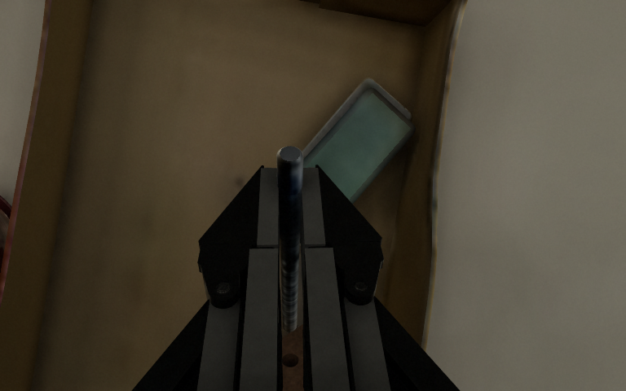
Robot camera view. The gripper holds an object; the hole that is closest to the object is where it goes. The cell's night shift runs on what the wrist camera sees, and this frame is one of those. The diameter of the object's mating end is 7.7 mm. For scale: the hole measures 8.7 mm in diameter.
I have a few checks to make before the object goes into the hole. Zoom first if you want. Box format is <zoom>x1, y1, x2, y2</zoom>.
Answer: <zoom>220, 250, 360, 390</zoom>
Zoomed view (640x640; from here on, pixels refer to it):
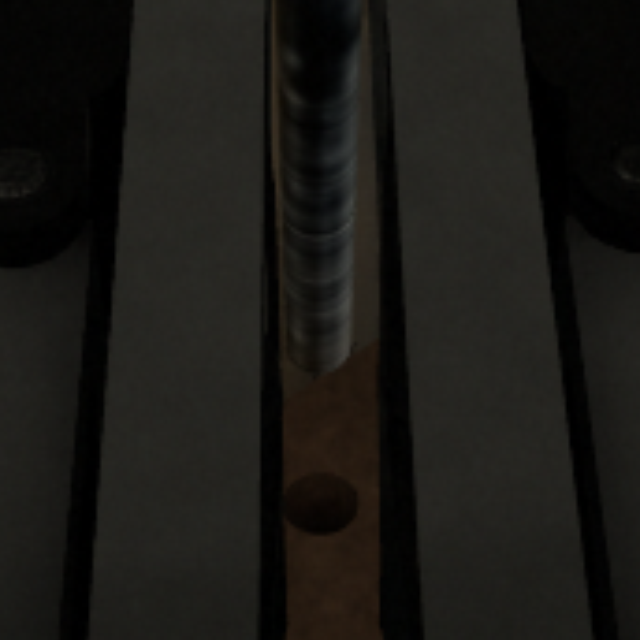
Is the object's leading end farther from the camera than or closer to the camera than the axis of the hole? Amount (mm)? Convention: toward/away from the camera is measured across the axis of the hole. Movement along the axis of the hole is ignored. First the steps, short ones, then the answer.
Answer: Leading end at (318, 345), hole at (320, 503)
Gap along the axis ≈ 13.4 mm
Pushed straight in, it lands at (317, 424)
Its miss has a component of 79.1 px farther from the camera
Scale that way ≈ 6.86 px/mm
Offset = 79.1 / 6.86 = 11.5 mm
Answer: 11.5 mm farther
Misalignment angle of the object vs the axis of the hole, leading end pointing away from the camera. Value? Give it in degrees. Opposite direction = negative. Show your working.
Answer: If it were straight, the object would be seen about 43° from end-on
It's seen about 22° from end-on
Its tail end leans 43 - 22 = 21° closer to the camera, so its leading end points farther from the camera
Answer: 21
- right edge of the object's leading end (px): (351, 344)
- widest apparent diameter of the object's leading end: 67 px
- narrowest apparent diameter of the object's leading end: 64 px
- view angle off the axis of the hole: 39°
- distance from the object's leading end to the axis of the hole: 11.5 mm
